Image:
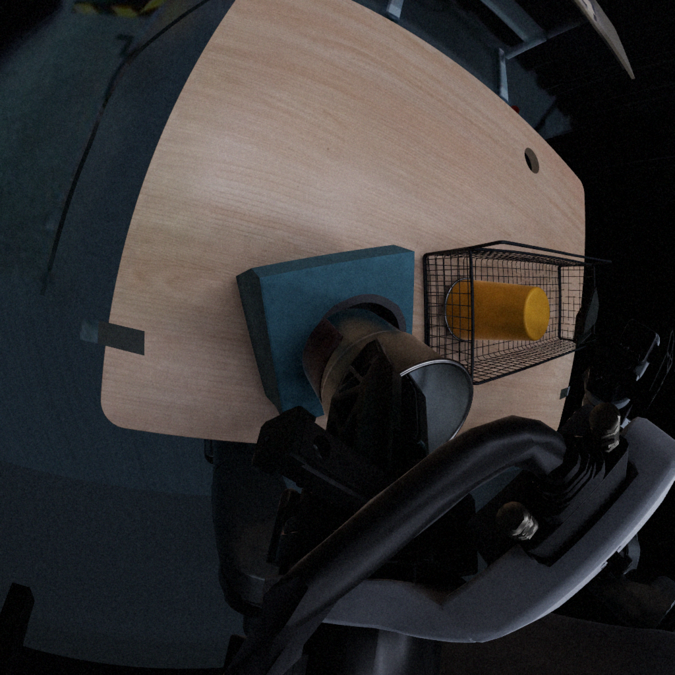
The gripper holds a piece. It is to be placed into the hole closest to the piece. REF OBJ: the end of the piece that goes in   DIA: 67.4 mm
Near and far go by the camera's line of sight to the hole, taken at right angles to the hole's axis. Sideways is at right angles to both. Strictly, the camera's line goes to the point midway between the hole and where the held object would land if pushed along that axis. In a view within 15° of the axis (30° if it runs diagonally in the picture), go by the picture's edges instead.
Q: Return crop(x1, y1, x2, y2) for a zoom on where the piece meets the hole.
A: crop(190, 210, 420, 440)
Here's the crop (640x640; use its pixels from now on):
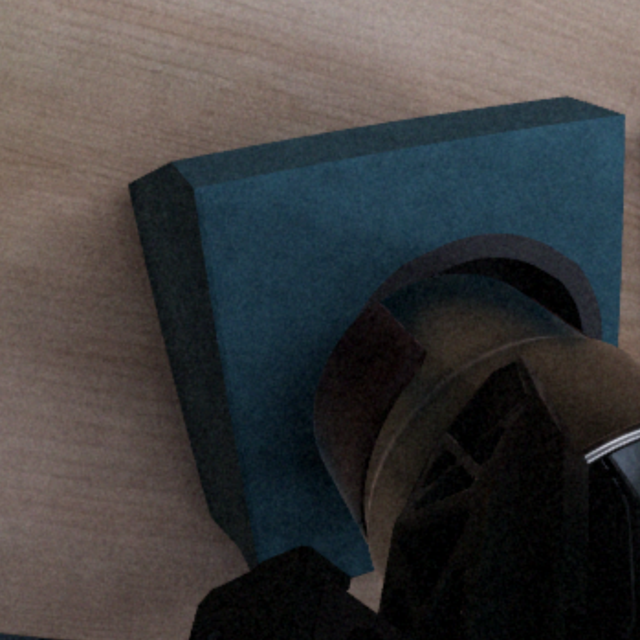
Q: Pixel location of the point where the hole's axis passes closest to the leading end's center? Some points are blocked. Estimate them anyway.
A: [509, 408]
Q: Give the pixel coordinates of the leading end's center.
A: [437, 392]
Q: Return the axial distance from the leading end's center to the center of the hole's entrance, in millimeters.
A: 18.9 mm
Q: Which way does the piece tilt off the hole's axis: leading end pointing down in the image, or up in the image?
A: up
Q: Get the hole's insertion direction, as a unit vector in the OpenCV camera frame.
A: [-0.41, -0.40, 0.82]
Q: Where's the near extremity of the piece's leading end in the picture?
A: [353, 316]
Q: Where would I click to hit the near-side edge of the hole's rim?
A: [396, 302]
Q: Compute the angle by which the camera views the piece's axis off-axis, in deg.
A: 38°
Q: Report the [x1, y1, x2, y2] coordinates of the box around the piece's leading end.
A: [311, 272, 550, 503]
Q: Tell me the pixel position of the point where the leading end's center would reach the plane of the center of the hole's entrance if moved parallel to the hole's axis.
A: [406, 361]
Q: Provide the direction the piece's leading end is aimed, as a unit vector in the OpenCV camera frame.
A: [-0.39, -0.43, 0.82]
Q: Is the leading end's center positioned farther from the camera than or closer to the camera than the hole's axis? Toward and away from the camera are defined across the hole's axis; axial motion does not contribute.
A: closer
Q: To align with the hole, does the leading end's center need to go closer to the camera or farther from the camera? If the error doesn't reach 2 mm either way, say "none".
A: farther
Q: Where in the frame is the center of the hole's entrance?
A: [475, 378]
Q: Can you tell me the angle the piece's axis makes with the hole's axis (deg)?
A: 2°
